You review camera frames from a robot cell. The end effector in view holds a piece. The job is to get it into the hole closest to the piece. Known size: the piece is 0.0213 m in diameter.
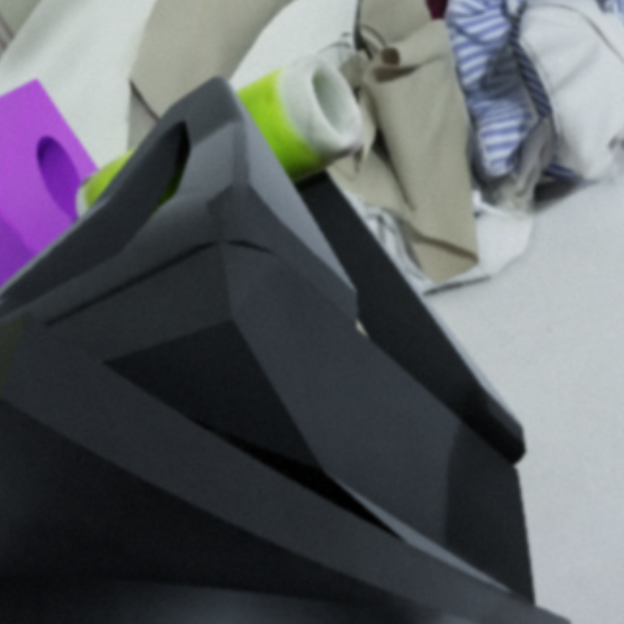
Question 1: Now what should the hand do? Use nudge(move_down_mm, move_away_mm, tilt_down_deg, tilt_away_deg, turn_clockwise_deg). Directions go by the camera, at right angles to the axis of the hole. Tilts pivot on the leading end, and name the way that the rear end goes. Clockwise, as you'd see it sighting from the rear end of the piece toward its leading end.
nudge(-13.1, 7.8, 4, 23, 0)
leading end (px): x=107, y=214
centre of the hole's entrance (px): x=61, y=176
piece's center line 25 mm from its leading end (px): x=181, y=178
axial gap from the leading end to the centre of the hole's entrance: 10.6 mm
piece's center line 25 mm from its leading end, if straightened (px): x=201, y=176
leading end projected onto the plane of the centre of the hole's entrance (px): x=70, y=229
